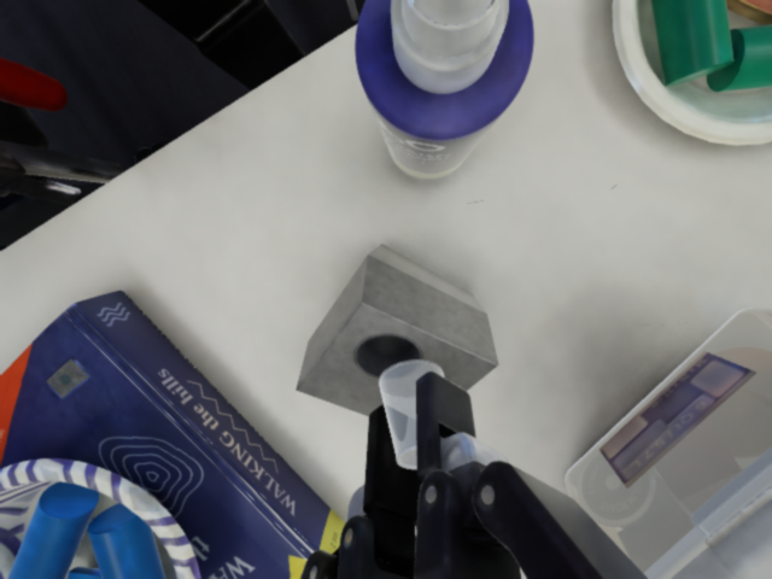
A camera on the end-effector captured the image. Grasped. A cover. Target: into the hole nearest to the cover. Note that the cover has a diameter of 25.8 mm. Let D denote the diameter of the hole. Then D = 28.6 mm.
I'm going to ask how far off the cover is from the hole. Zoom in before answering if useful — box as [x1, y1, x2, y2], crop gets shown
[320, 250, 500, 430]
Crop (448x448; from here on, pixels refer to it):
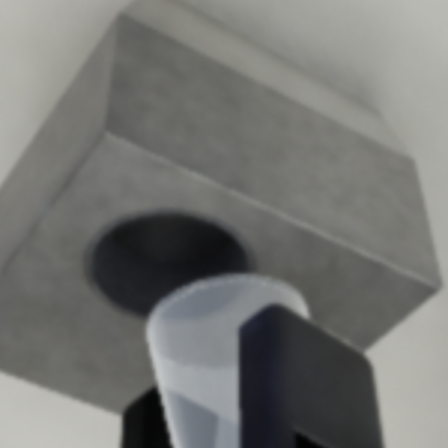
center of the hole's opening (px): [169, 269]
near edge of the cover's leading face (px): [230, 274]
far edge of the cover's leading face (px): [223, 365]
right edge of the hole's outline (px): [249, 271]
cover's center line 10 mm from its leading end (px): [235, 378]
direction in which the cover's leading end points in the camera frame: [-0.09, -0.70, 0.71]
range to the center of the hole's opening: 18.1 cm
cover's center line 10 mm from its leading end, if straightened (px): [227, 376]
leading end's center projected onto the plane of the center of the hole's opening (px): [225, 234]
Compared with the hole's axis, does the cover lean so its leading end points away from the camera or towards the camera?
towards
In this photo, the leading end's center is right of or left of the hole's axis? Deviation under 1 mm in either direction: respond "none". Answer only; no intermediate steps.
right
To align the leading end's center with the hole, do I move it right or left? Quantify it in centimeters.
1.0 cm left
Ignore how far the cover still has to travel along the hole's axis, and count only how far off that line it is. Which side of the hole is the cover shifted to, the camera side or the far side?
The camera side, 9 mm.
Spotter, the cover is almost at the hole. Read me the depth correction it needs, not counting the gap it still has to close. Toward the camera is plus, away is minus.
-9 mm
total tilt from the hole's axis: 9°
